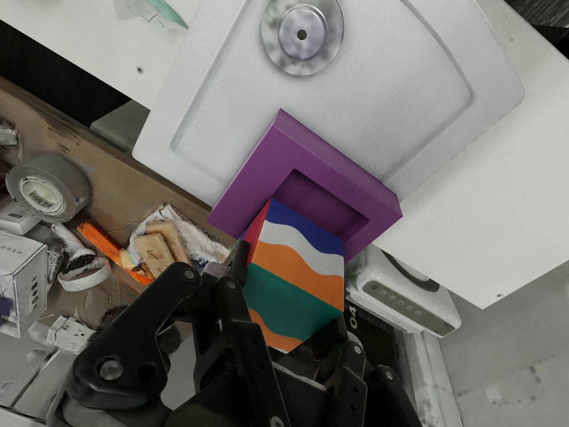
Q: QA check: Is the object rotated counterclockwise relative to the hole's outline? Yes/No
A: Yes

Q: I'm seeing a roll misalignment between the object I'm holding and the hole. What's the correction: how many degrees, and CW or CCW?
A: 2° CW

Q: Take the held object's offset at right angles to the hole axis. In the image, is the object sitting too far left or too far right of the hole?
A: Left

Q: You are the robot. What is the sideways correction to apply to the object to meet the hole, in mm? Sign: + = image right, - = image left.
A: +11 mm

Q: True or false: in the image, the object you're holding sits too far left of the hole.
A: True

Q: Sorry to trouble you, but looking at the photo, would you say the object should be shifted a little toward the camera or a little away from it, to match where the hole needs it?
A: toward

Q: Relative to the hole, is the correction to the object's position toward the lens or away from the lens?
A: Toward the lens

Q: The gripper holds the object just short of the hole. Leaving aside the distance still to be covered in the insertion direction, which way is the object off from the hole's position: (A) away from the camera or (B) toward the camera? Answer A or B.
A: A
